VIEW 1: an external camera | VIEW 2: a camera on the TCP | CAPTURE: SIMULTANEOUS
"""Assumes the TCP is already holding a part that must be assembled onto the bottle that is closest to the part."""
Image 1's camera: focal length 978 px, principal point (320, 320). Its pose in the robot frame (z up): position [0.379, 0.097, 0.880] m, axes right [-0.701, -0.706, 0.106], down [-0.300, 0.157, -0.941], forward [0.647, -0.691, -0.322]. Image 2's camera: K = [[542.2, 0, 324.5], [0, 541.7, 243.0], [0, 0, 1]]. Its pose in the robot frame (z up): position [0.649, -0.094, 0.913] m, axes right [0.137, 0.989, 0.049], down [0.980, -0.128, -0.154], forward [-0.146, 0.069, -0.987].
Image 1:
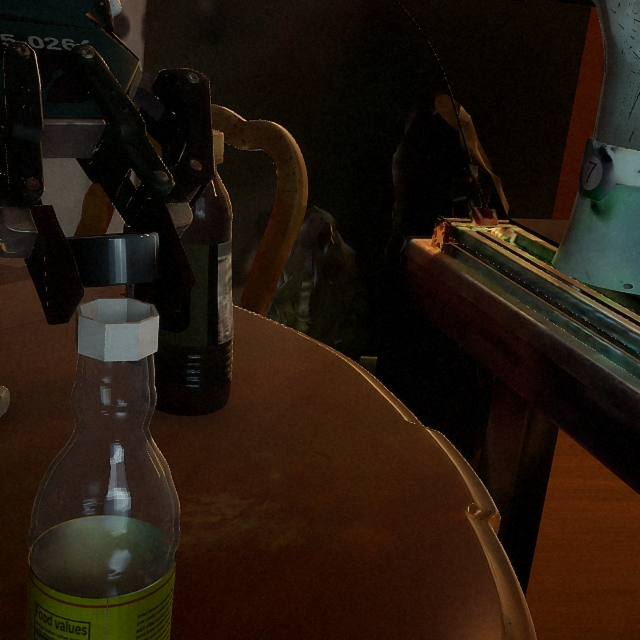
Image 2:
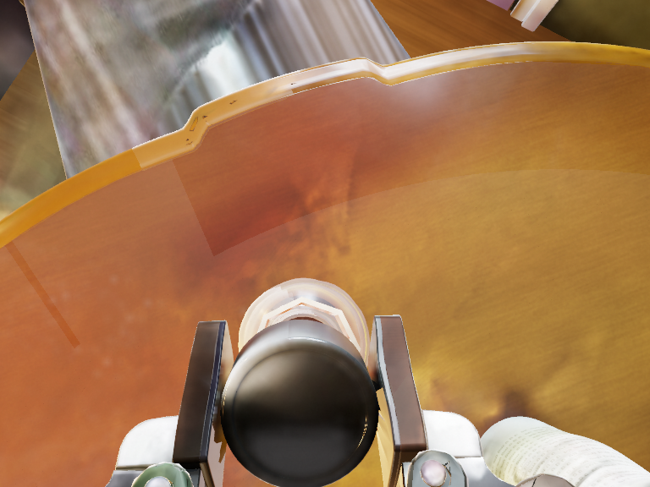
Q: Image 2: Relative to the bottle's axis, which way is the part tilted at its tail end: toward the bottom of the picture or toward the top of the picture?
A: Down

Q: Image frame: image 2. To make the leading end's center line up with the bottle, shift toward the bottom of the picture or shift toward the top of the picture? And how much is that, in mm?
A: 8.0 mm up

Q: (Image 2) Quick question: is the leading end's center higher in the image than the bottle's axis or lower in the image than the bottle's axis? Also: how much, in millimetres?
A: 8.0 mm lower
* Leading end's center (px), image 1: (112, 282)
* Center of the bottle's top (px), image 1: (117, 310)
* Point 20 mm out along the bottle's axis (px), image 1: (120, 255)
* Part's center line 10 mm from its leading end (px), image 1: (109, 255)
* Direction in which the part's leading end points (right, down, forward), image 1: [0.06, 0.99, 0.12]
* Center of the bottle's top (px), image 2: (304, 352)
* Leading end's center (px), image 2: (299, 386)
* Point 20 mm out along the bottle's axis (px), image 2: (305, 356)
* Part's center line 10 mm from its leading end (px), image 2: (299, 402)
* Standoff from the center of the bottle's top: 7.6 mm
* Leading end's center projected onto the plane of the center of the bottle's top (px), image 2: (299, 383)
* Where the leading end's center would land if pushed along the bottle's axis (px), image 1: (111, 302)

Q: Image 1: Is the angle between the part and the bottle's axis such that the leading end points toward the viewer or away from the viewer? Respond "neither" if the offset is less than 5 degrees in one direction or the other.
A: Toward

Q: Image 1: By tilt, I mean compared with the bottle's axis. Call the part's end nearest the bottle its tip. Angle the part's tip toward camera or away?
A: away
